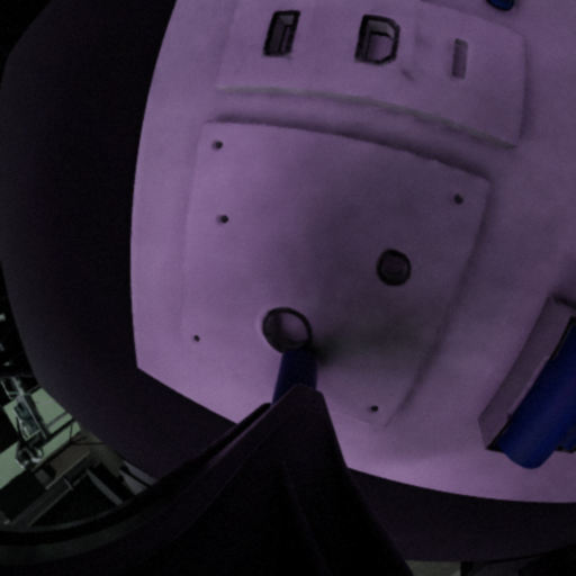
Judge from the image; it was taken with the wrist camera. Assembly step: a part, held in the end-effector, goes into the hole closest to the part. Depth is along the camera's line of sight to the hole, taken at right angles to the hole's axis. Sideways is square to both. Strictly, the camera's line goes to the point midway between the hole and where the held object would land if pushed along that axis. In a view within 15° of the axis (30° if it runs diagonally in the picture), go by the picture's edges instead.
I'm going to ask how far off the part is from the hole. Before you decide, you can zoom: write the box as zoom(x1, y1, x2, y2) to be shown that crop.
zoom(230, 320, 360, 450)
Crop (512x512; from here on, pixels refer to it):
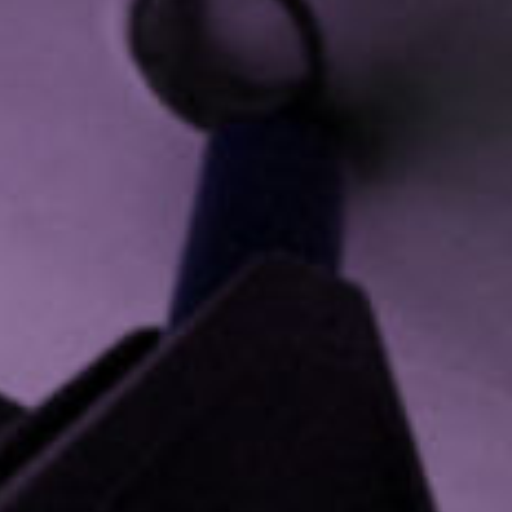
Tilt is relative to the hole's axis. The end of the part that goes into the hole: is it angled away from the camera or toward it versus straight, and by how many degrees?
Toward the camera, 4.5°
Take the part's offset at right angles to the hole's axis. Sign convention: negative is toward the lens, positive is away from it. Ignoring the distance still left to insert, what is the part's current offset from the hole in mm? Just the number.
6.7
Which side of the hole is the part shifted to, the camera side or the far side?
The far side, 6.7 mm.
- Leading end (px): (276, 164)
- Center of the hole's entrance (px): (226, 48)
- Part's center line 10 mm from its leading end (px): (266, 234)
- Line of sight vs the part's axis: 44.9°
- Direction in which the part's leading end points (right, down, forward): [0.13, -0.50, 0.86]
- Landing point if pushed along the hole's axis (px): (284, 151)
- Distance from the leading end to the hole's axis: 13.0 mm
